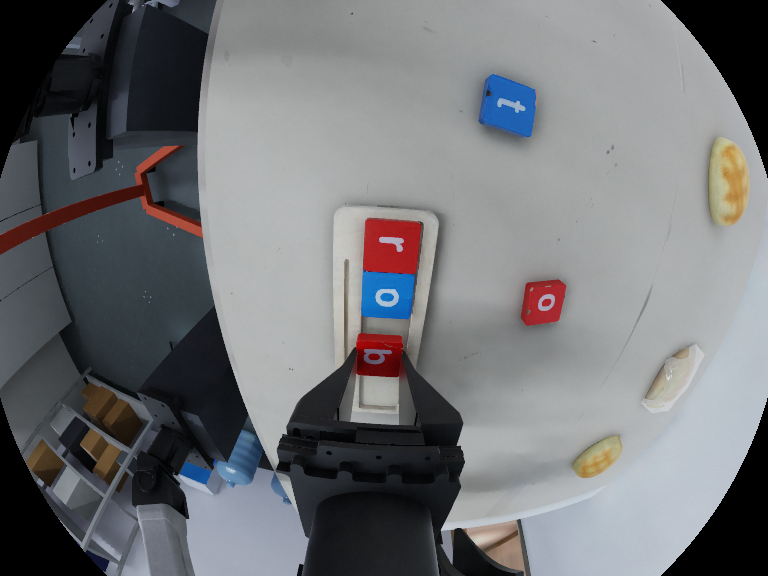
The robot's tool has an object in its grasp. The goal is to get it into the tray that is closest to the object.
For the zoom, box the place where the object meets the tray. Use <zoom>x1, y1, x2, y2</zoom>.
<zoom>280, 210, 530, 460</zoom>
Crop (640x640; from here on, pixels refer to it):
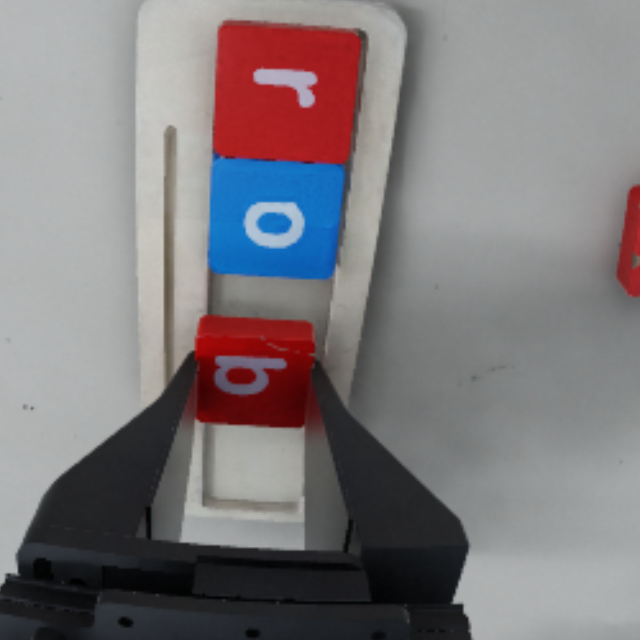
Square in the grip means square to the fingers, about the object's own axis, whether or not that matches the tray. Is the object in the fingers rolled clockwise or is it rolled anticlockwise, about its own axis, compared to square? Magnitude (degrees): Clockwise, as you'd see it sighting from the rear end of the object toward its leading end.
anticlockwise, 1 degree
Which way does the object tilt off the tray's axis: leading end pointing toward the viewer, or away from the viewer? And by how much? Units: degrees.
away, 1 degree
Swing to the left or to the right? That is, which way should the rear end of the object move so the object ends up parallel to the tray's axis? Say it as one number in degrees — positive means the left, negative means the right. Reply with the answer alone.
0
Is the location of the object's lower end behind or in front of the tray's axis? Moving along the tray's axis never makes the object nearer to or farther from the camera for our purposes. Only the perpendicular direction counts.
in front
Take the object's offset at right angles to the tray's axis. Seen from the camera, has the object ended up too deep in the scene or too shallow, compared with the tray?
Too shallow
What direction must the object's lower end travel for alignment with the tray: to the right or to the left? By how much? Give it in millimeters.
right, 2.5 mm
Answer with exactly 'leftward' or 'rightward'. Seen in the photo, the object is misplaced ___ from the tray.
leftward
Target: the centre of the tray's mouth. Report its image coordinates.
[260, 403]
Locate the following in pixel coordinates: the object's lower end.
[253, 363]
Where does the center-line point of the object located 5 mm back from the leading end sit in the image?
[253, 374]
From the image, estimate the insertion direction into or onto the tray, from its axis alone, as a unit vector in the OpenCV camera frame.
[0.02, -0.43, 0.90]
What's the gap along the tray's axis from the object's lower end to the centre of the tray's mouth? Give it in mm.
2.1 mm
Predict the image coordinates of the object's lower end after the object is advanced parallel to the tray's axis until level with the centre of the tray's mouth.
[254, 359]
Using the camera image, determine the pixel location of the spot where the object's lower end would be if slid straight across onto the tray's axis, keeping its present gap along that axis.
[260, 408]
